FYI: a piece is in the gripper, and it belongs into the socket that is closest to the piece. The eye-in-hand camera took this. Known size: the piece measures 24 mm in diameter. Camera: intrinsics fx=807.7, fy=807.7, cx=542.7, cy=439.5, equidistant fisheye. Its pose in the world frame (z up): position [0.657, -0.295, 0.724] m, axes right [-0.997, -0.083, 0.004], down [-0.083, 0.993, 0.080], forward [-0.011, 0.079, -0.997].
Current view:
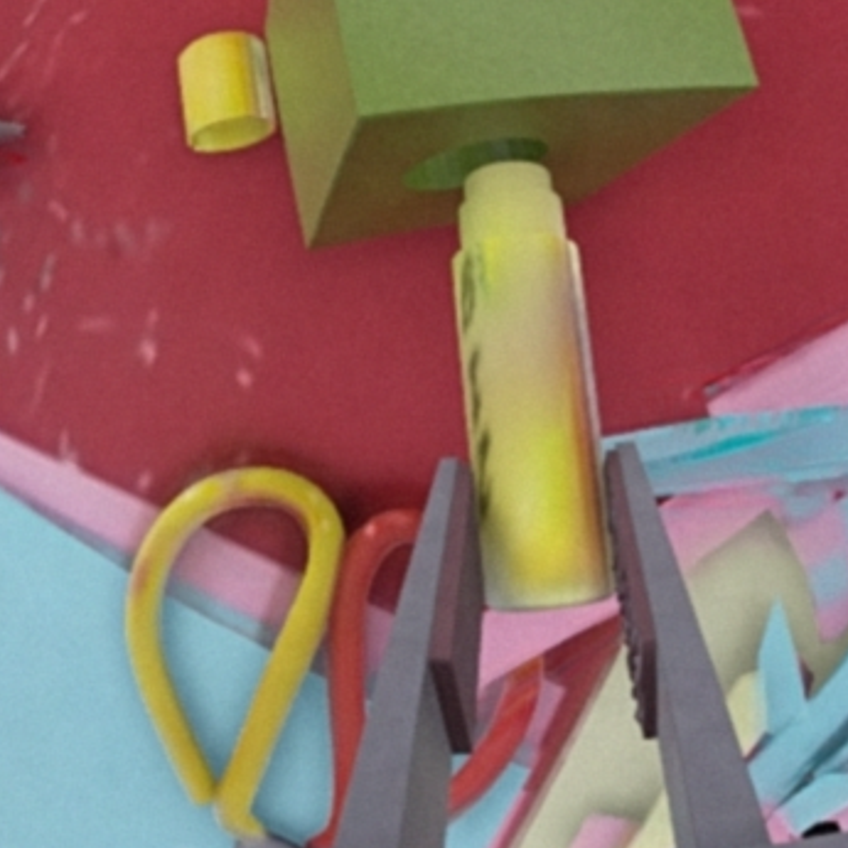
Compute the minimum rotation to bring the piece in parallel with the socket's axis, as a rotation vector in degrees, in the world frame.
[-11, -4, 7]

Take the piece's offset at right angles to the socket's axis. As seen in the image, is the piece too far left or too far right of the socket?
Too far right

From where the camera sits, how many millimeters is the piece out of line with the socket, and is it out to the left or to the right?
5 mm, to the right

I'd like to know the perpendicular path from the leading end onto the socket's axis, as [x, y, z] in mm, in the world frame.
[4.9, 1.6, 9.0]

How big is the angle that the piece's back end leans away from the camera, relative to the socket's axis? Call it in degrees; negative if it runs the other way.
-12

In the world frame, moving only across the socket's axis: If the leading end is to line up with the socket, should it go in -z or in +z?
+z

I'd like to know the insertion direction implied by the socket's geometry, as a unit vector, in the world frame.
[0.32, -0.95, 0.00]

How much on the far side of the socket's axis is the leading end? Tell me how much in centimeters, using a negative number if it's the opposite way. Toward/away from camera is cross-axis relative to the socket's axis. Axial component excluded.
+0.9

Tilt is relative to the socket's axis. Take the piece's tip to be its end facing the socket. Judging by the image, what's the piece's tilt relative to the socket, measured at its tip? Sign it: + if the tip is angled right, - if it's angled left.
7°
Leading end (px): (507, 181)
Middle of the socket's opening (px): (475, 165)
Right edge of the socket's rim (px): (548, 148)
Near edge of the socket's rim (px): (469, 144)
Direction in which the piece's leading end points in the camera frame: [-0.11, -0.99, 0.13]
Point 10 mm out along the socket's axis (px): (487, 214)
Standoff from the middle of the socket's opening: 0.2 cm
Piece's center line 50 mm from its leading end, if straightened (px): (566, 425)
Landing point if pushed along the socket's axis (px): (504, 170)
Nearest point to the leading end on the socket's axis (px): (478, 176)
